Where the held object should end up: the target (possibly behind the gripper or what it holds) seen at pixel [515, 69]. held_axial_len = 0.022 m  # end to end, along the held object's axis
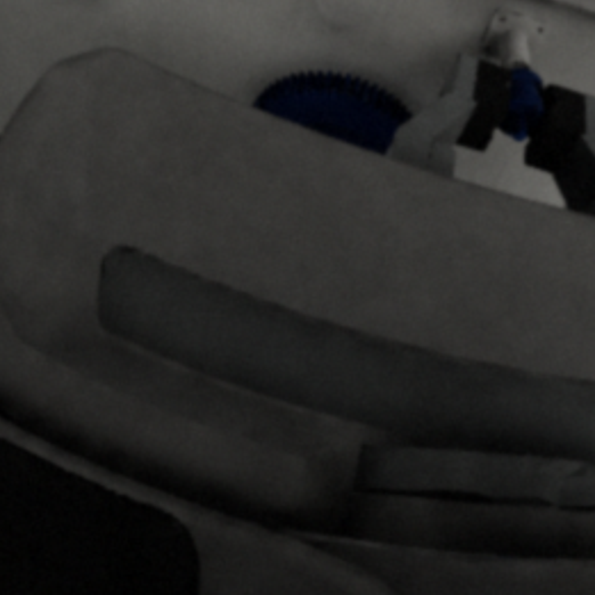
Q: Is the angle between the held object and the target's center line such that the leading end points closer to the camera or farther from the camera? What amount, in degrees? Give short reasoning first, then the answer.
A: If it were straight, the held object would be seen about 40° from end-on
It's seen about 36° from end-on
Its back end leans 40 - 36 = 4° closer to the camera, so its leading end points farther from the camera
Answer: Farther, 4°
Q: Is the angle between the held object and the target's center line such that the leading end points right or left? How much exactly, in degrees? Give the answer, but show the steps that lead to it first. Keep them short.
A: Leading end at x=518, y=87
20 mm back along its center line: x=519, y=133
If it were straight, that would be at x=523, y=136
The difference has a component of 3.7 px left
At about 3.99 px/mm, that's 3.7 / 3.99 = 0.9 mm
Its back end leans asin(0.9 / 20) = 3° that way, so its leading end points right
Answer: Right, 3°
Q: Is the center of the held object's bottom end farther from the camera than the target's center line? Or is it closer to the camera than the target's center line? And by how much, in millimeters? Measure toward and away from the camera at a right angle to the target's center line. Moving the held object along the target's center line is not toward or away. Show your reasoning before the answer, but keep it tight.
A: Leading end at x=518, y=87, target at x=515, y=69
Gap along the axis ≈ 10.8 mm
Pushed straight on, it lands at x=516, y=63
Its miss has a component of 5.6 px closer to the camera
Scale that way ≈ 2.7 px/mm
Offset = 5.6 / 2.7 = 2.1 mm
Answer: Closer, 2.1 mm
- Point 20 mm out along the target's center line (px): x=520, y=114
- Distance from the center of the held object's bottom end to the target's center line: 2.1 mm
